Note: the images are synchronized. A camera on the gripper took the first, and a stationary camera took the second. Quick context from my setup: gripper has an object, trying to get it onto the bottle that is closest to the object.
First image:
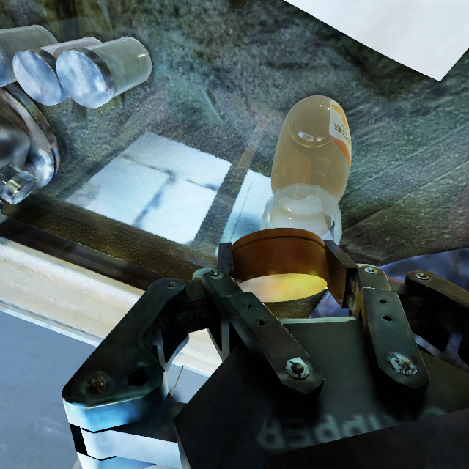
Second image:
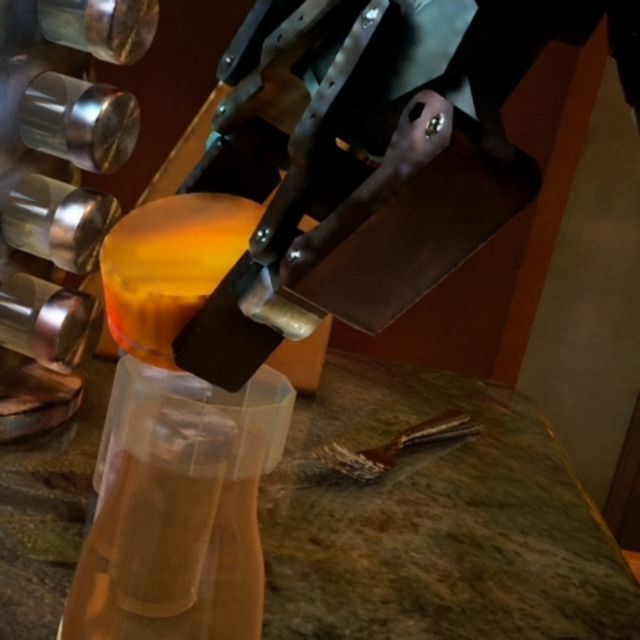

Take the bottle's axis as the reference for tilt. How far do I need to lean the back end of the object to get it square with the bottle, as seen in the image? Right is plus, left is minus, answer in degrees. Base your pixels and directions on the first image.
-14.7°
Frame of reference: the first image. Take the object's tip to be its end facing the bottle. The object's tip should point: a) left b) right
b
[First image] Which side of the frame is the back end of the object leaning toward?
Right
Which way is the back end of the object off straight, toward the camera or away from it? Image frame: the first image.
Away from the camera, by 19.5°.
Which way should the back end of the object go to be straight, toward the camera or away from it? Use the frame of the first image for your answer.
Toward the camera, by 19.5°.
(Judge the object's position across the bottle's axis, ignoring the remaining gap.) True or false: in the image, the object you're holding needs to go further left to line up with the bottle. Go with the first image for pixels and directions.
False
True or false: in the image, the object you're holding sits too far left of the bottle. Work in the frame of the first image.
True
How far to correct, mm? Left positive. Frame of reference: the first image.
-12 mm
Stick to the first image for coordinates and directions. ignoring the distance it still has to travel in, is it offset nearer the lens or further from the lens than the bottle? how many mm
further from the lens, 2 mm
